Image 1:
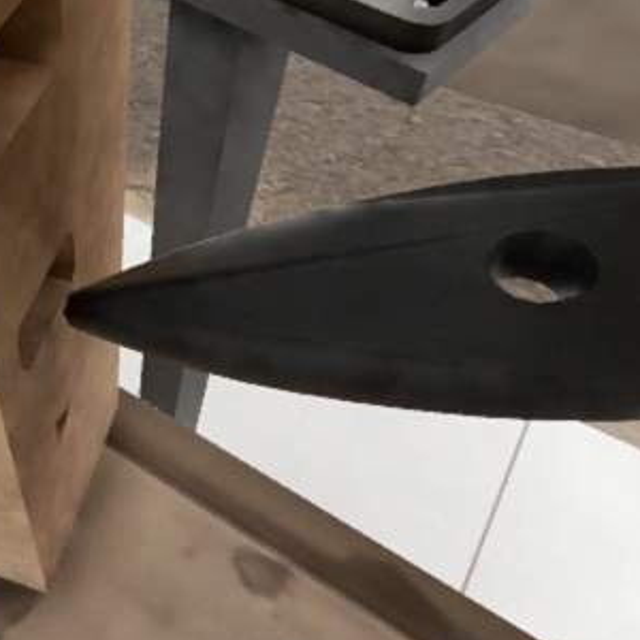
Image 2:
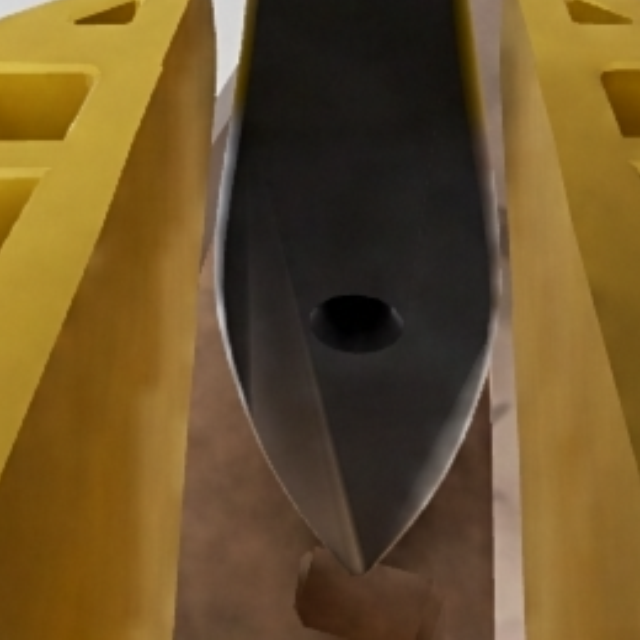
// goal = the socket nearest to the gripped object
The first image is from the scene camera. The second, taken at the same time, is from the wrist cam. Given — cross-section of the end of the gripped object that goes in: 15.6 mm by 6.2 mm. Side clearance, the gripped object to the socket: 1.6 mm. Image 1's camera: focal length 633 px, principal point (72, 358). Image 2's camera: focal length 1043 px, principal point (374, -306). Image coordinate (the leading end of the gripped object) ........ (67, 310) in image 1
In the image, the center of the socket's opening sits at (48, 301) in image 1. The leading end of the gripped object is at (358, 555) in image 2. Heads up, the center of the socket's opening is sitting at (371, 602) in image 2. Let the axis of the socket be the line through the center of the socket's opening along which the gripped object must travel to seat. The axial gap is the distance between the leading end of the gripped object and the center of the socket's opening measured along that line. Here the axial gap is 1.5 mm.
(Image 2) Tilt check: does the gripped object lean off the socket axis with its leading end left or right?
right
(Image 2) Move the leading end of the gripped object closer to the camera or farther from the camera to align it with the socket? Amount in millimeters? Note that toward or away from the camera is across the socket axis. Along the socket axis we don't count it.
closer, 3 mm
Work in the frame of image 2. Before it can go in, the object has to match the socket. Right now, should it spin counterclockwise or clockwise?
clockwise
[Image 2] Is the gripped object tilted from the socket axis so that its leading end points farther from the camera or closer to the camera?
farther
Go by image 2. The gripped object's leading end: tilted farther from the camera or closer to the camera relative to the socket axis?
farther
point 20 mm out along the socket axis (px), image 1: (205, 341)
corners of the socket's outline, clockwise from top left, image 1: (73, 223), (75, 274), (23, 381), (14, 335)
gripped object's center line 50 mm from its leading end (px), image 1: (503, 290)
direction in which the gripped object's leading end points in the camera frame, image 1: [-0.96, 0.02, 0.29]
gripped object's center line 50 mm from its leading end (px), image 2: (358, 302)
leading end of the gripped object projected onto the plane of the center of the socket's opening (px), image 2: (355, 563)
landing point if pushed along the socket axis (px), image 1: (57, 307)
